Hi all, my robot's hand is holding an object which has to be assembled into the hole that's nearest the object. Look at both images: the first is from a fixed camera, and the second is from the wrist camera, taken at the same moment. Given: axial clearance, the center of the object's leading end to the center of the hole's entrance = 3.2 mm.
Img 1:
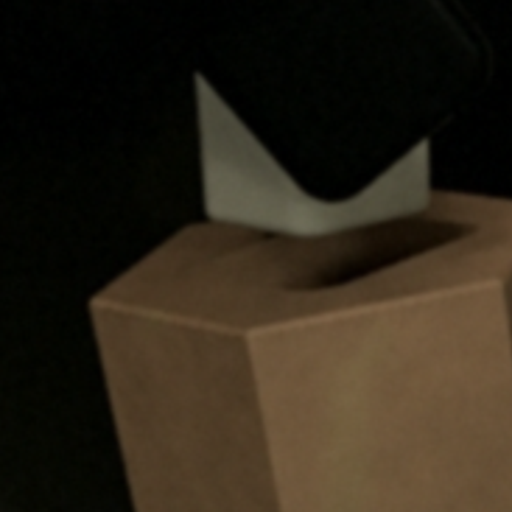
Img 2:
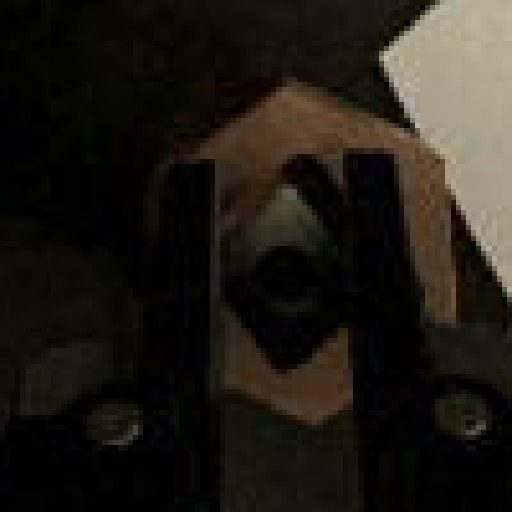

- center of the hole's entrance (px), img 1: [332, 250]
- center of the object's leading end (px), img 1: [319, 215]
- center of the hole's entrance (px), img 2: [299, 260]
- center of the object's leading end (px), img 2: [285, 268]
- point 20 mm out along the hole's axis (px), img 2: [301, 295]
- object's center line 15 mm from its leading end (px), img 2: [284, 280]
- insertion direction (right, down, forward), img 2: [0.03, -0.16, 0.99]
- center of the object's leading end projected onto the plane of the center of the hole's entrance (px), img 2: [285, 263]
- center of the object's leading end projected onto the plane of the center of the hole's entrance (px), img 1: [325, 246]
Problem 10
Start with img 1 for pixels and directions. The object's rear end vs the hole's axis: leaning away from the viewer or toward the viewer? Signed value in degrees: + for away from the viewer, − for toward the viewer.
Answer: +0.8
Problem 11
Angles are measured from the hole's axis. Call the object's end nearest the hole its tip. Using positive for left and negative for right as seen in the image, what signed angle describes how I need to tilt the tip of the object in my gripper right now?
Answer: -6.7°
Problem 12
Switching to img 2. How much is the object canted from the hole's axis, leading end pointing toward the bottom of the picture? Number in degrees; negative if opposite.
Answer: +6.7
